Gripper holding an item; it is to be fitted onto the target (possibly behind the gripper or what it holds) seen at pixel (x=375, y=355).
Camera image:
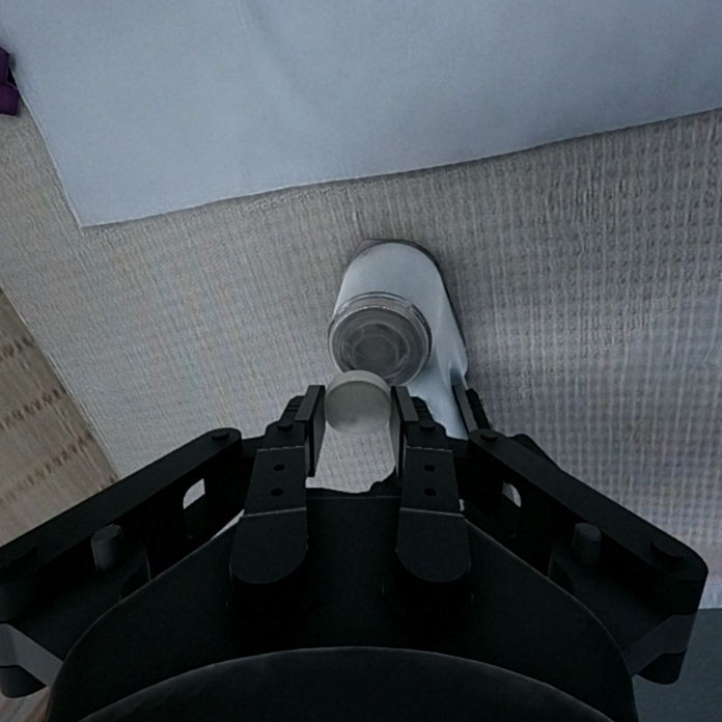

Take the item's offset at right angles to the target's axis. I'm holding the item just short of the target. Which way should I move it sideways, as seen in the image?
Right.
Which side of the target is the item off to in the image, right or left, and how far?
Left, 1.7 mm
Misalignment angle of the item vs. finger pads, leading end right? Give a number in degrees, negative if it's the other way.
-0.3
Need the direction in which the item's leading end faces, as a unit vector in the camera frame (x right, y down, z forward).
[-0.03, -0.42, 0.91]
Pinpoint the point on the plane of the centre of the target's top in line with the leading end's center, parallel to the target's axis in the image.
(365, 374)
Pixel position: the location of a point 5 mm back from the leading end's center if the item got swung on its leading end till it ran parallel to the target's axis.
(355, 405)
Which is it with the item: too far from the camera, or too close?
Too far from the camera, 11.9 mm.
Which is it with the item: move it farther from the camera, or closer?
Move it closer to the camera, 11.9 mm.
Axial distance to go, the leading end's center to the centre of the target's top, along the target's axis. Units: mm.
22.5 mm
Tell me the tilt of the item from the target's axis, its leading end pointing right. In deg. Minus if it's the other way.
-9.7
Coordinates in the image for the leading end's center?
(357, 399)
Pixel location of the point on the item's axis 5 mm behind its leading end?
(357, 405)
